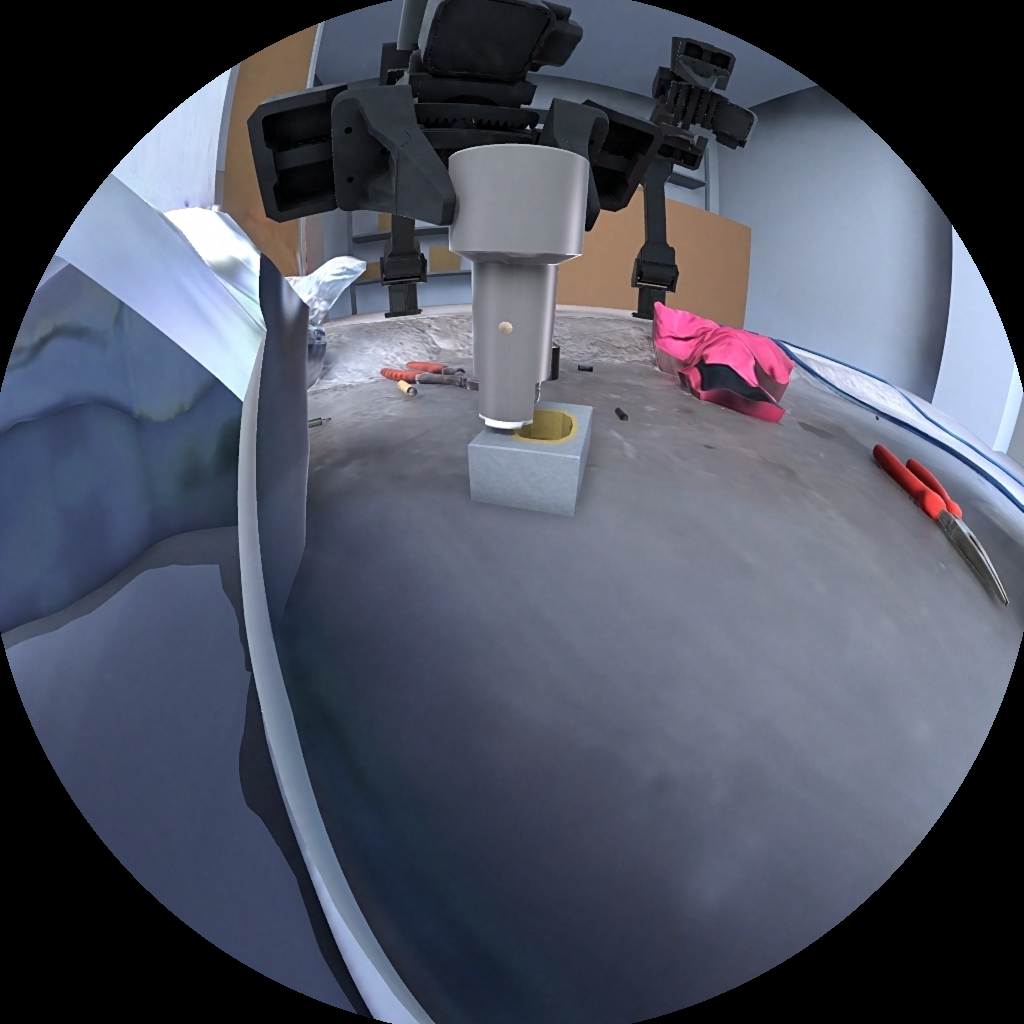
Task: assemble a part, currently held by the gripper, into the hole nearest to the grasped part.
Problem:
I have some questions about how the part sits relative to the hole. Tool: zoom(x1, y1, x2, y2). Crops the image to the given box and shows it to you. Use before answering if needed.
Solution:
zoom(320, 90, 760, 530)
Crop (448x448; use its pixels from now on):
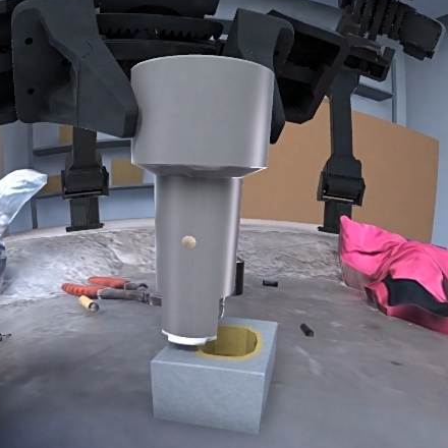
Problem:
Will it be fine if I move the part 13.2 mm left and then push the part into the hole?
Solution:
No. That move goes the wrong way. Swing the part's top 2° left and 10° farther from the camera, pivoting on its lower end. Shift the part 13.2 mm right. Then guide it straight in.
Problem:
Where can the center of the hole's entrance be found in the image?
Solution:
(227, 339)
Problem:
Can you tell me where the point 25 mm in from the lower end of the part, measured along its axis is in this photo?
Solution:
(195, 265)
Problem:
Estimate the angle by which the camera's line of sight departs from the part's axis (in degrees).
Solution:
62
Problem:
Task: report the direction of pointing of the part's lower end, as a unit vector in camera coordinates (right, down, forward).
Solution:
[-0.03, 0.72, 0.69]
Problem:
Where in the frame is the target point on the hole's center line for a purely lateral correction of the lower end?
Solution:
(228, 326)
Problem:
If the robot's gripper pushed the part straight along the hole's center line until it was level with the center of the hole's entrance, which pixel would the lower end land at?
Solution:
(194, 339)
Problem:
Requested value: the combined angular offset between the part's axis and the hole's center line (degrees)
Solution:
10
